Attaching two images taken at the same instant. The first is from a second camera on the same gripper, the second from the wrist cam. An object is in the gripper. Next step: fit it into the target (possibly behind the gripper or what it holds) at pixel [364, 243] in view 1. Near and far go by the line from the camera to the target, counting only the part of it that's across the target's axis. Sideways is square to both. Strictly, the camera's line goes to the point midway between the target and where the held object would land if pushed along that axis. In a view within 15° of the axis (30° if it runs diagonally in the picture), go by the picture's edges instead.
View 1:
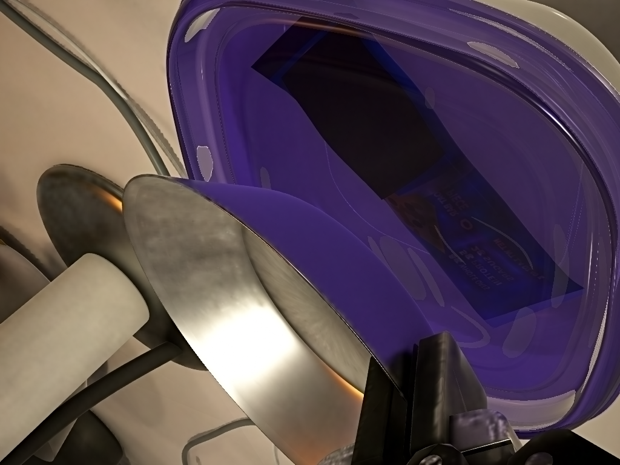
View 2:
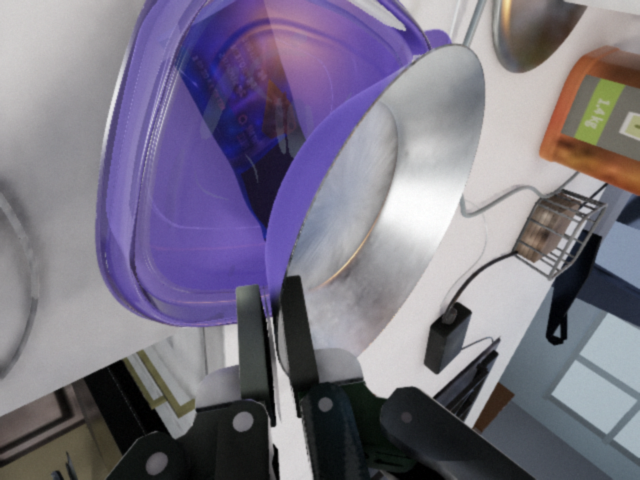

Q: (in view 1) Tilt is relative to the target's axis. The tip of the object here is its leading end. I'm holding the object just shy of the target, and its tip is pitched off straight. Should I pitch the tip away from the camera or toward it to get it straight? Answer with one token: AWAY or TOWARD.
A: AWAY
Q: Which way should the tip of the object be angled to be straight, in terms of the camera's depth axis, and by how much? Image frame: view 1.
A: Away from the camera, 7.0°
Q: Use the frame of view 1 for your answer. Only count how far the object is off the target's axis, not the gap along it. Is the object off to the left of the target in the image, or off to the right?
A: It's off to the right.
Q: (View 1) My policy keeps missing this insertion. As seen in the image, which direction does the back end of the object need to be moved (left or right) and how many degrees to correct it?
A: Right, 6.3 degrees
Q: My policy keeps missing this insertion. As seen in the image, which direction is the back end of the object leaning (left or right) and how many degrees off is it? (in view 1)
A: Left, 6.3 degrees
